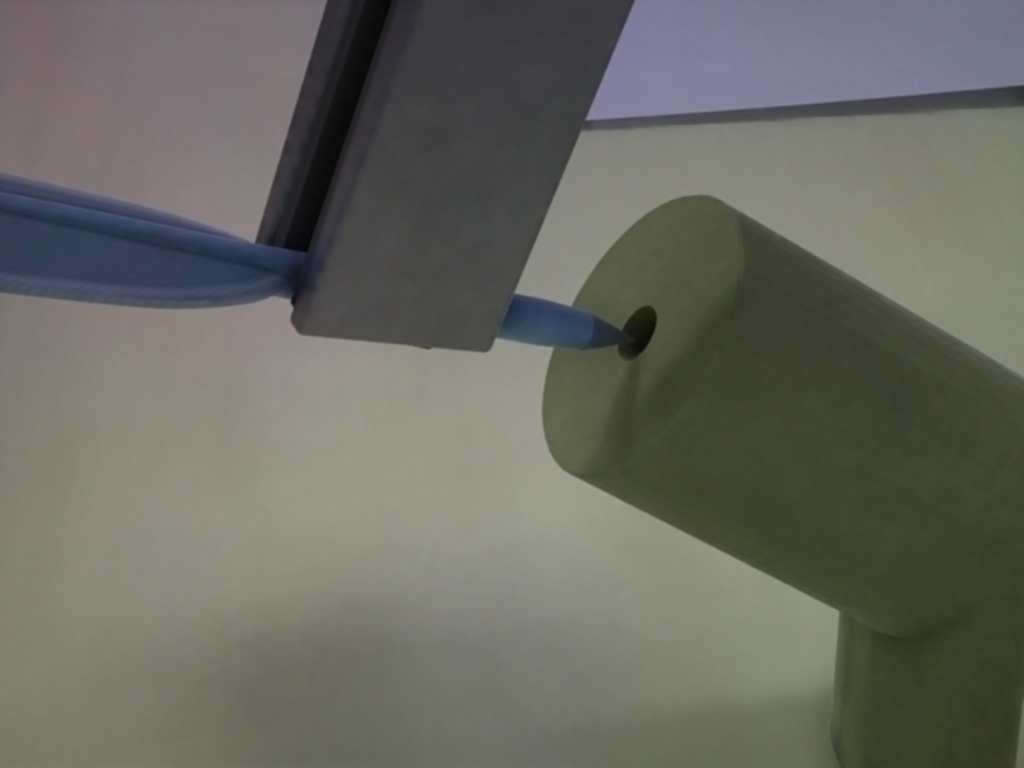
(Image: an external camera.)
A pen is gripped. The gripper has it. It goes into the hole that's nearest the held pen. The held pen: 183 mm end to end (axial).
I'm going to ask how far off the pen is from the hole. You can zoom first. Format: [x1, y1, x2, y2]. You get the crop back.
[460, 160, 730, 430]
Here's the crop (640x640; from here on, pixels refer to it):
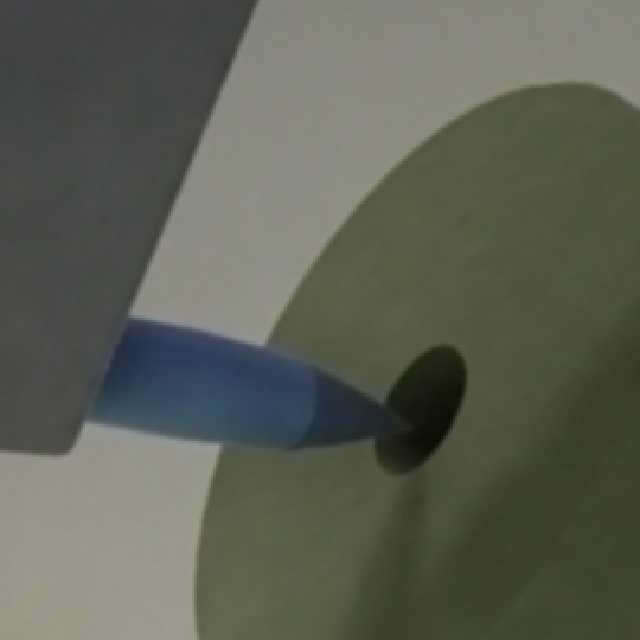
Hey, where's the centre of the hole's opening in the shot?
(420, 410)
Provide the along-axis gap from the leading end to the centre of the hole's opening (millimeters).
1.4
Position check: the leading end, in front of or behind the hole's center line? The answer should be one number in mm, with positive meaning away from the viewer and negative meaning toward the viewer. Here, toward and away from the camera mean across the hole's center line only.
-2.3
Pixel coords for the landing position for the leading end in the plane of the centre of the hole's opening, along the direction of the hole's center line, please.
(426, 435)
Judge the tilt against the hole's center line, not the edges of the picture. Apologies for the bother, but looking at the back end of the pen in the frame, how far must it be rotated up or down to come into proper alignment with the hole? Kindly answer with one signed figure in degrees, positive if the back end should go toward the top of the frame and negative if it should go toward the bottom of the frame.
+14.6°
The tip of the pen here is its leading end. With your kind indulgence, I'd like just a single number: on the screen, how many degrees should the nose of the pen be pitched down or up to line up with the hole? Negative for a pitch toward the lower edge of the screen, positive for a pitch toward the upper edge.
-14.6°
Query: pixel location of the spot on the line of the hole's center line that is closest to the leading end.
(403, 400)
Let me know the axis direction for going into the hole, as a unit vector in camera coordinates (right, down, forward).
[0.79, 0.41, 0.46]
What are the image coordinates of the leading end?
(409, 426)
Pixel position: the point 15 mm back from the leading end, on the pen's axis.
(212, 390)
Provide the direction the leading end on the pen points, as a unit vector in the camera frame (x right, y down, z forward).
[0.82, 0.14, 0.56]
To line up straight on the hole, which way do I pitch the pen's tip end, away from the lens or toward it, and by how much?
Toward the lens, 8.7°
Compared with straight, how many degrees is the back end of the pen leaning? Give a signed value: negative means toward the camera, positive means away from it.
-8.7°
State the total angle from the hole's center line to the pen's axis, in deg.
16.9
